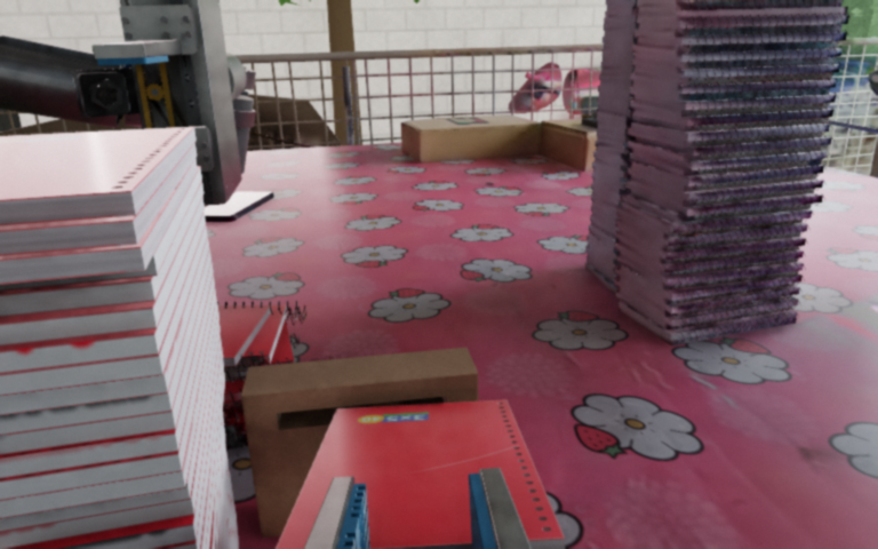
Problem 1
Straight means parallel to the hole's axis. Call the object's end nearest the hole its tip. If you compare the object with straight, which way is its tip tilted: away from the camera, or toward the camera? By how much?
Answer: Away from the camera, 14 degrees
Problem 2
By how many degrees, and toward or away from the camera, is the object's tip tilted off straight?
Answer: 14 degrees, away from the camera.
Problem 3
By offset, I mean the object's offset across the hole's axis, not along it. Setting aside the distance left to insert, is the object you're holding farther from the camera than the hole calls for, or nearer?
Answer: Nearer
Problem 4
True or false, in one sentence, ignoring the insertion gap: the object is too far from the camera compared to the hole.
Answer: False, it is not too far from the camera.
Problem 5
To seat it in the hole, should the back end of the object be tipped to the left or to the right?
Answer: right
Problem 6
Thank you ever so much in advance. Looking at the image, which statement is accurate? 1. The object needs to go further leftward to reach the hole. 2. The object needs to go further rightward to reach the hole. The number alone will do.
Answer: 1
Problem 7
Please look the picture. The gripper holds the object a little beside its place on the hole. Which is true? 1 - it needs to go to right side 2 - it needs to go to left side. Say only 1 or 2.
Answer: 2
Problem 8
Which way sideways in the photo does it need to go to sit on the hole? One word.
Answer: left
